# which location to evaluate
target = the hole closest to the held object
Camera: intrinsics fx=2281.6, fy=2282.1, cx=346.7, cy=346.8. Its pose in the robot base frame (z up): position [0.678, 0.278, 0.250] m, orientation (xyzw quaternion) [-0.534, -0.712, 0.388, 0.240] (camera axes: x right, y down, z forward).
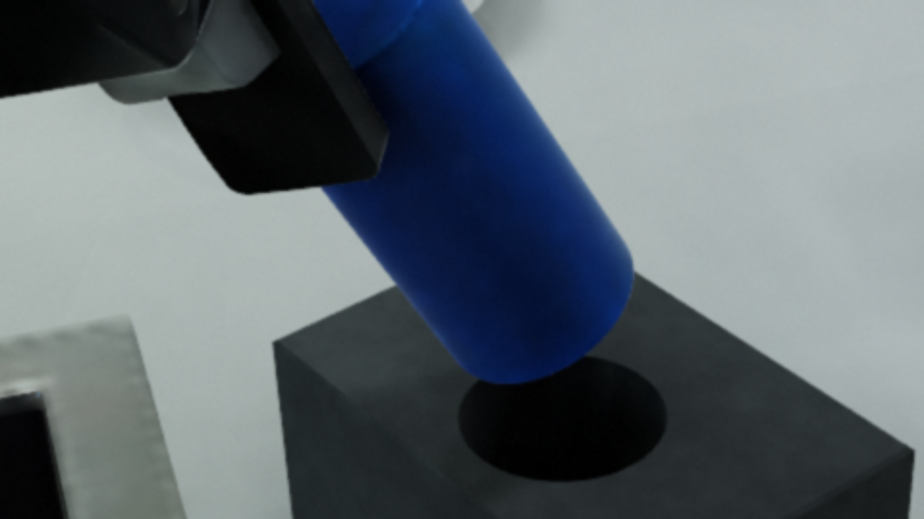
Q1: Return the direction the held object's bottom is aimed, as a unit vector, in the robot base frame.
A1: [-0.29, 0.36, -0.89]
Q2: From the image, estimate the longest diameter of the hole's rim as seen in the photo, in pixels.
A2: 209 px
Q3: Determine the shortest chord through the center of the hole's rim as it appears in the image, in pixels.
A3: 127 px
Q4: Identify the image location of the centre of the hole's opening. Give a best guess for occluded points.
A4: (561, 415)
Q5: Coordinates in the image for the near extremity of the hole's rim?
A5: (564, 482)
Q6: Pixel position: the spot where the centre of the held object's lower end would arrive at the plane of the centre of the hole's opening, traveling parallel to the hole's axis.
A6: (543, 397)
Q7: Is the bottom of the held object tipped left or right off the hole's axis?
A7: right
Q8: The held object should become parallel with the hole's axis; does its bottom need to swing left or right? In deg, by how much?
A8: left, 25°
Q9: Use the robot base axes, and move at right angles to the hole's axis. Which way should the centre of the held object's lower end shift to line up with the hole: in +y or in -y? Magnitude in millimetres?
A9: +y, 4 mm
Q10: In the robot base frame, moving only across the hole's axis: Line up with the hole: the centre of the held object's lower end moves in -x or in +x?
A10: +x
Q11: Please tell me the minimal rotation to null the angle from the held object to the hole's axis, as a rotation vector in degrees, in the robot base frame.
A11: [-21, -17, 0]
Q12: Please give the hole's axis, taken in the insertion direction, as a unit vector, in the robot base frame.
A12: [0.00, 0.00, -1.00]
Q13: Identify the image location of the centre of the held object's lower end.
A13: (541, 302)
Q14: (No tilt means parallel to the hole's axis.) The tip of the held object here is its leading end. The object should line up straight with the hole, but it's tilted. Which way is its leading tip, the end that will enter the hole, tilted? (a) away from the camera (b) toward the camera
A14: a
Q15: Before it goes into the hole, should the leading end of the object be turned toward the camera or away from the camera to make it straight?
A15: toward
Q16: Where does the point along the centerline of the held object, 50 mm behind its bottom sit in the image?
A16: (371, 67)
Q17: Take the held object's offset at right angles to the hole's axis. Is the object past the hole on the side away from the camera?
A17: Yes
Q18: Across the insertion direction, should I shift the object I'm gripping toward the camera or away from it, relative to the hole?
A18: I should shift it toward the camera.
